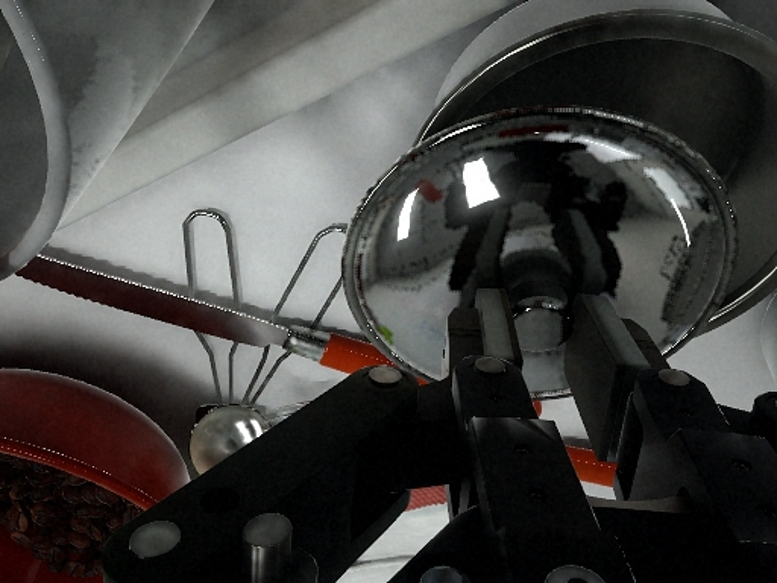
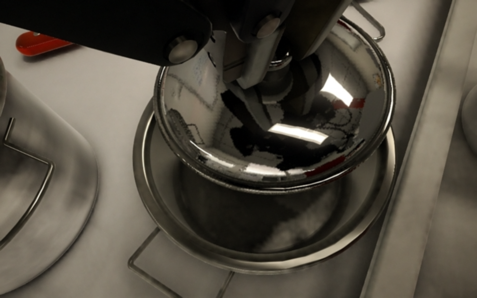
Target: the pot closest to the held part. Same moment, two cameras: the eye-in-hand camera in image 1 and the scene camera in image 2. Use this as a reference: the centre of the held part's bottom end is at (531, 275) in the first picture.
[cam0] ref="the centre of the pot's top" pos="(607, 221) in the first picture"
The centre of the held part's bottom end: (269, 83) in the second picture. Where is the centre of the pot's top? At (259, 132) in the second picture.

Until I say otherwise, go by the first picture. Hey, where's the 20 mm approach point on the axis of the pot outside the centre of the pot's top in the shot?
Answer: (620, 279)
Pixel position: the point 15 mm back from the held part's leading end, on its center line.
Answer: (537, 318)
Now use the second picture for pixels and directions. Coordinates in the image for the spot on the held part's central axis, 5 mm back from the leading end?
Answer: (269, 74)
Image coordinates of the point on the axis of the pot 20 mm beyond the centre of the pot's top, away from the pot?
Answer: (259, 99)
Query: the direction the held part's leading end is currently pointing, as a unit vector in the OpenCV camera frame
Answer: [0.09, 0.45, 0.89]
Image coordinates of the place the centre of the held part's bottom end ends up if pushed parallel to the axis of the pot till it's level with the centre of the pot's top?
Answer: (269, 87)
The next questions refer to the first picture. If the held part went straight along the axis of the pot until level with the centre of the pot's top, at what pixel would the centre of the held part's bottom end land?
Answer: (531, 268)
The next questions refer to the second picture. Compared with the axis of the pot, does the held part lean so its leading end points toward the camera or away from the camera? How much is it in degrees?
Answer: away, 1°
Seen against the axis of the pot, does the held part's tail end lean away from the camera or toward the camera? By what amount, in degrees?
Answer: toward, 1°
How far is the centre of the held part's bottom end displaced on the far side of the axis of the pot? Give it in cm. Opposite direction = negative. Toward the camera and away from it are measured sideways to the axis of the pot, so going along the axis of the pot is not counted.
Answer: +2.19
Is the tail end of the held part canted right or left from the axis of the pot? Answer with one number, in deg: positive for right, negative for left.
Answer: -1
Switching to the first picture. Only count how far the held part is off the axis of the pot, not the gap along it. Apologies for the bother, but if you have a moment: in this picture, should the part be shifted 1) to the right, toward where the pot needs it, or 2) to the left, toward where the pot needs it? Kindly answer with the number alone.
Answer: 1
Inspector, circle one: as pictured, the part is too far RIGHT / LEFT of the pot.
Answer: Left
